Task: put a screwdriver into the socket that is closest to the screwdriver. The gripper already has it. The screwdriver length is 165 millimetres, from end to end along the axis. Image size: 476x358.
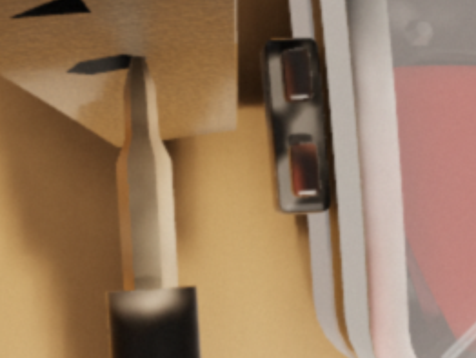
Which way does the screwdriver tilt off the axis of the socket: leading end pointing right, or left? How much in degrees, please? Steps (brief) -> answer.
Leading end at [137, 57]
20 mm back along its center line: [152, 307]
If it were straight, that would be at [175, 304]
The difference has a component of 23.3 px left
At about 12.96 px/mm, that's 23.3 / 12.96 = 1.8 mm
Its rear end leans asin(1.8 / 20) = 5° that way, so its leading end points right
So: 5° right
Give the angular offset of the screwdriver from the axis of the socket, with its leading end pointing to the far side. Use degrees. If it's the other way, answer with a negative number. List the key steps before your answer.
Leading end at [137, 57]
20 mm back along its center line: [152, 307]
If it were straight, that would be at [175, 304]
The difference has a component of 0.5 px to the near side
At about 0.95 px/mm, that's 0.5 / 0.95 = 0.5 mm
Its rear end leans asin(0.5 / 20) = 1° that way, so its leading end points to the far side
So: 1
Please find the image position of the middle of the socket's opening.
[106, 64]
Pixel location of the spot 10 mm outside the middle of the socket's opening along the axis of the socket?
[125, 183]
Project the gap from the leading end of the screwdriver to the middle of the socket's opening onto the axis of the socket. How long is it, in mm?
0.3 mm
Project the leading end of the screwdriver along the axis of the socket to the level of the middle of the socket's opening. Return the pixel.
[137, 54]
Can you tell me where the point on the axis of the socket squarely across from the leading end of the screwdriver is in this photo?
[107, 67]
